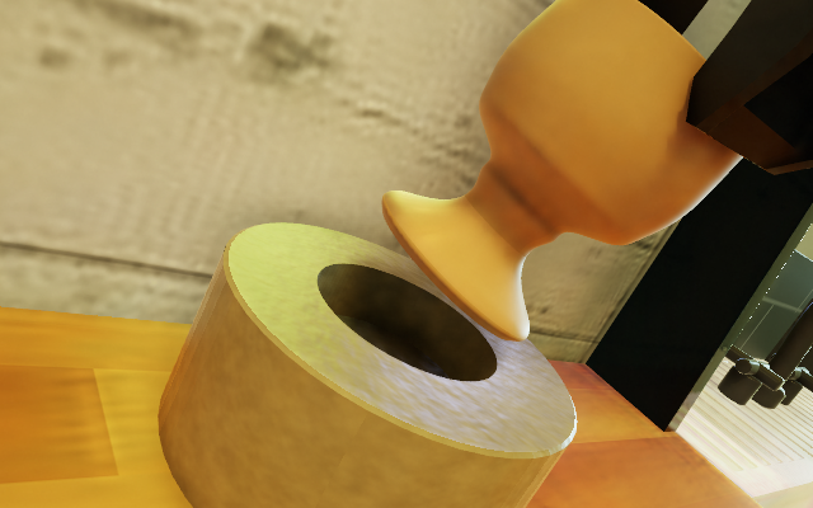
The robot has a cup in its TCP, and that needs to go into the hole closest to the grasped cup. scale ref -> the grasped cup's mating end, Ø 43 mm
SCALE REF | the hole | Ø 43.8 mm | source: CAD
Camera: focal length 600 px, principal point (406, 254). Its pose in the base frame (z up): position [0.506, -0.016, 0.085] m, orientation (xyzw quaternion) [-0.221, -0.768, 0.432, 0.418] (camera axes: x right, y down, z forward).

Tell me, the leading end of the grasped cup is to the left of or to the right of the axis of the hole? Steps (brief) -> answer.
Leading end at (449, 270), hole at (409, 316)
Gap along the axis ≈ 13.1 mm
Pushed straight in, it lands at (421, 320)
Its miss has a component of 12.1 px right
Scale that way ≈ 4.53 px/mm
Offset = 12.1 / 4.53 = 2.7 mm
So: Right
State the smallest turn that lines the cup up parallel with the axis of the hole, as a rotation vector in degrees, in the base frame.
[13, 11, 0]
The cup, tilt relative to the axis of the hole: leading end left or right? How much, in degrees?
Left, 16°
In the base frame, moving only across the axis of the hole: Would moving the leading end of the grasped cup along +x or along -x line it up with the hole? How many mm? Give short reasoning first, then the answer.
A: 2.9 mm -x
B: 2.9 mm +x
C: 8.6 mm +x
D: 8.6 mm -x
Move right ≈ -2.7 mm, along [-0.44, 0.90, 0.00]
Move to the far side ≈ -1.9 mm, along [-0.90, -0.44, 0.00]
x: -2.7 × -0.44 + -1.9 × -0.9 = 2.9 mm
So: B
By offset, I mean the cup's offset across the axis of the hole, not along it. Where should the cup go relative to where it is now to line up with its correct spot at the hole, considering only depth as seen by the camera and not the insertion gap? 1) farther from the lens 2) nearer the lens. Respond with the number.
2
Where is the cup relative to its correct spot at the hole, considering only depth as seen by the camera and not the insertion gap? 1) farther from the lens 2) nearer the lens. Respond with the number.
1
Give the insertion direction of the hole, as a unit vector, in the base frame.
[0.00, 0.00, -1.00]
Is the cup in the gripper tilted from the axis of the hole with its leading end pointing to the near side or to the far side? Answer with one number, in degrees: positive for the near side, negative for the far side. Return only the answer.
4
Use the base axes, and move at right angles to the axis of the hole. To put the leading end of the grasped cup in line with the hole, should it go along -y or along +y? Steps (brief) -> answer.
Move right ≈ -2.7 mm, along [-0.44, 0.90, 0.00]
Move to the far side ≈ -1.9 mm, along [-0.90, -0.44, 0.00]
y: -2.7 × 0.9 + -1.9 × -0.44 = -1.6 mm
So: -y
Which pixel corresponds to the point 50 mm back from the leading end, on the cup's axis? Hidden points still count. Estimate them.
(627, 98)
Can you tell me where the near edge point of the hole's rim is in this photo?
(387, 354)
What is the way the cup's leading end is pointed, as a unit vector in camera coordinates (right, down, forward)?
[-0.69, 0.69, 0.22]
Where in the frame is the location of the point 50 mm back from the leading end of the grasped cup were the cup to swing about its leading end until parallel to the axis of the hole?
(570, 53)
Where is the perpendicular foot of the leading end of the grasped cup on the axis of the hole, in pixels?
(436, 266)
